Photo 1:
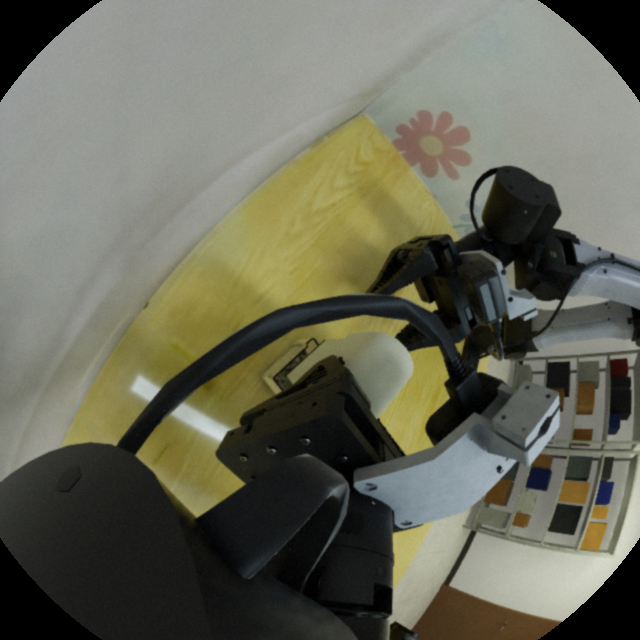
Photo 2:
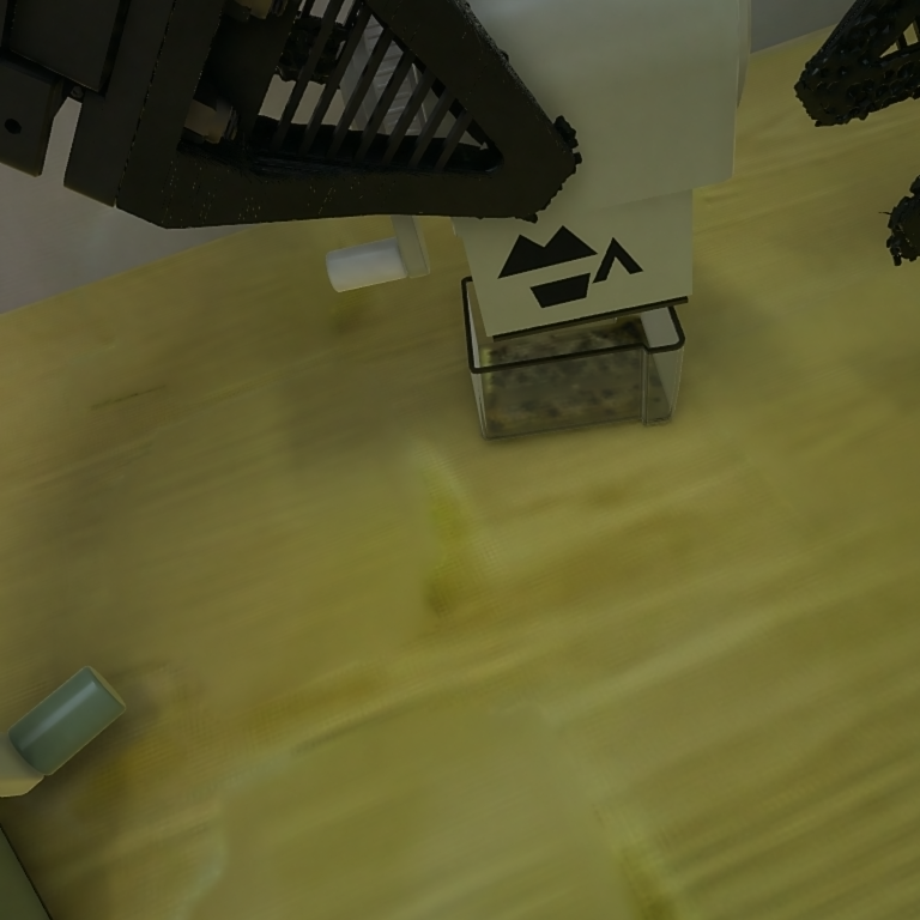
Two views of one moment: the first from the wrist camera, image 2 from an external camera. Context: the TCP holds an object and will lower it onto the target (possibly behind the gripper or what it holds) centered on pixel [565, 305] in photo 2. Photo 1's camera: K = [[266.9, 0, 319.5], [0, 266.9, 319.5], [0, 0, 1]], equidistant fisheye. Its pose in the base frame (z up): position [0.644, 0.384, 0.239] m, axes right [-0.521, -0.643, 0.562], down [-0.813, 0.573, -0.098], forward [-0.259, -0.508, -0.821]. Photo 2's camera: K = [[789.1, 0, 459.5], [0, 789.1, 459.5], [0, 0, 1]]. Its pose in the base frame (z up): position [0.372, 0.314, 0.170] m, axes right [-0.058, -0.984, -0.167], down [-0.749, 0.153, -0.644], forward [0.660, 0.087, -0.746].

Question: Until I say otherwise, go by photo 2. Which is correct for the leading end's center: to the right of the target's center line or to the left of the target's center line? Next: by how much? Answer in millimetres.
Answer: right, 3.1 mm

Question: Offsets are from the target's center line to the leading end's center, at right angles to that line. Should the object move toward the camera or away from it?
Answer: away

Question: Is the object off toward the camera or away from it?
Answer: toward

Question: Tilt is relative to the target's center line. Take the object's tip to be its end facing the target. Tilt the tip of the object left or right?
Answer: Left

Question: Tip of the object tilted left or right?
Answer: Right
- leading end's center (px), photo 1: [321, 377]
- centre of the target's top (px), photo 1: [307, 375]
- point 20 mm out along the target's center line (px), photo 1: [319, 377]
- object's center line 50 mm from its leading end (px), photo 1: [357, 384]
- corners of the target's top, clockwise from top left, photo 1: [270, 376], [314, 336], [339, 373], [300, 414]
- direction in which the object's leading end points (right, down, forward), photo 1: [-0.53, 0.08, 0.85]
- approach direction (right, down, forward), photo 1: [-0.56, 0.10, 0.82]
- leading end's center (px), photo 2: [573, 264]
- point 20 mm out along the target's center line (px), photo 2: [559, 244]
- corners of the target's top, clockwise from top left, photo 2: [459, 272], [649, 238], [690, 344], [469, 380]
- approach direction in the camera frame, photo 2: [0.17, 0.64, 0.75]
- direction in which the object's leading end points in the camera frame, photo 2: [0.21, 0.64, 0.73]
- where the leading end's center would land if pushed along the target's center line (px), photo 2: [577, 312]
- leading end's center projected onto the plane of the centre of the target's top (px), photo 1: [311, 376]

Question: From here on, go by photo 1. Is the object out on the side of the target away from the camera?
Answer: Yes

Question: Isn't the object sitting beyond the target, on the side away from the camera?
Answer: Yes
